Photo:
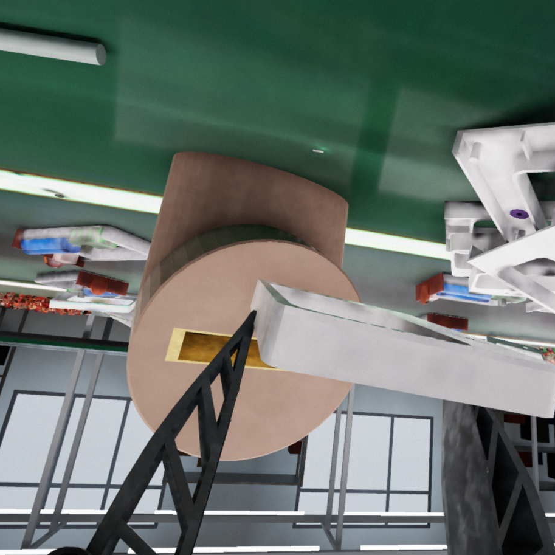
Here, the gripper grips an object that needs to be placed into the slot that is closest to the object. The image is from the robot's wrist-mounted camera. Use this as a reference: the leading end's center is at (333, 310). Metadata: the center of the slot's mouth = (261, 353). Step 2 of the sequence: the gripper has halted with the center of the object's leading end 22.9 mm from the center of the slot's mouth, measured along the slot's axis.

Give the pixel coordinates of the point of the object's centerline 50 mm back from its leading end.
(368, 330)
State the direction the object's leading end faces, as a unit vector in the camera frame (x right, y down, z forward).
[-0.30, 0.04, 0.95]
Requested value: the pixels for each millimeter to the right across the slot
2.4
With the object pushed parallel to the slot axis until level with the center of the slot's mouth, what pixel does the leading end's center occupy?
(315, 293)
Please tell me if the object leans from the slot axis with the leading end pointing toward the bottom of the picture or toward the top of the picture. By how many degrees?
Down, 14°
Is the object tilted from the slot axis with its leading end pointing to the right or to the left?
Right
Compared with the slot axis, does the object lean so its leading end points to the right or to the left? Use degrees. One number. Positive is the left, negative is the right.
-8
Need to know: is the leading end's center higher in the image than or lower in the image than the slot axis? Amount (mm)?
Higher, 24 mm
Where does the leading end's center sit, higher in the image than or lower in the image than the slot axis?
Higher
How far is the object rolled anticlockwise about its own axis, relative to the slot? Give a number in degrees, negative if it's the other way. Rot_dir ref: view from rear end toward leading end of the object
-1
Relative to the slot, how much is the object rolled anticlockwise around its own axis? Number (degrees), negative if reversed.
-1
